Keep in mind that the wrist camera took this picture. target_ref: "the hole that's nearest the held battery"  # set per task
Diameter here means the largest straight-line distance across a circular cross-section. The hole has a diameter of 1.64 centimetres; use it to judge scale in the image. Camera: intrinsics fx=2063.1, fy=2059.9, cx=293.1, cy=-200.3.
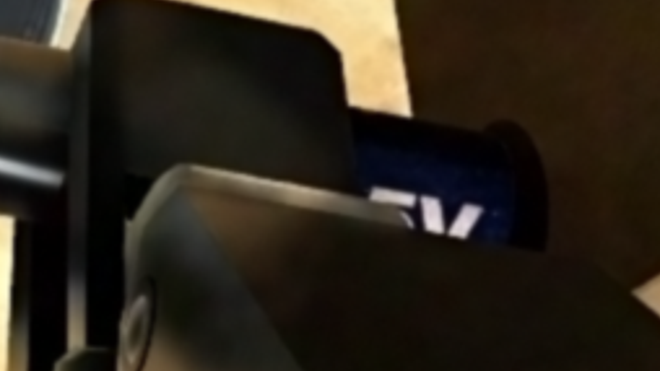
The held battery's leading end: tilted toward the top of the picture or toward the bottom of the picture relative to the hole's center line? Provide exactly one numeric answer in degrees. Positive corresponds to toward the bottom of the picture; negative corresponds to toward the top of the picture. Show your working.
Leading end at (482, 214)
30 mm back along its center line: (149, 152)
If it were straight, that would be at (154, 207)
The difference has a component of 54.9 px toward the top of the picture
At about 12.48 px/mm, that's 54.9 / 12.48 = 4.4 mm
Its back end leans asin(4.4 / 30) = 8° that way, so its leading end points toward the bottom of the picture
So: 8
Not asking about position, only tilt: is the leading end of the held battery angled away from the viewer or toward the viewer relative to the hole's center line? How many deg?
6 deg toward
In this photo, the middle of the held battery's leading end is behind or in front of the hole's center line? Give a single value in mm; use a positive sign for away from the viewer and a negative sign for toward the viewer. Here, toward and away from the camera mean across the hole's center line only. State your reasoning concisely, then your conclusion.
Leading end at (482, 214), hole at (501, 212)
Gap along the axis ≈ 4.9 mm
Pushed straight in, it lands at (532, 215)
Its miss has a component of 30.1 px toward the viewer
Scale that way ≈ 5.65 px/mm
Offset = 30.1 / 5.65 = 5.3 mm
So: -5.3
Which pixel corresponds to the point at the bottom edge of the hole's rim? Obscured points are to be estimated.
(501, 306)
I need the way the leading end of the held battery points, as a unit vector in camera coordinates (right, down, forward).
[0.94, 0.22, 0.27]
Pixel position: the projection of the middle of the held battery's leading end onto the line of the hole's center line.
(453, 210)
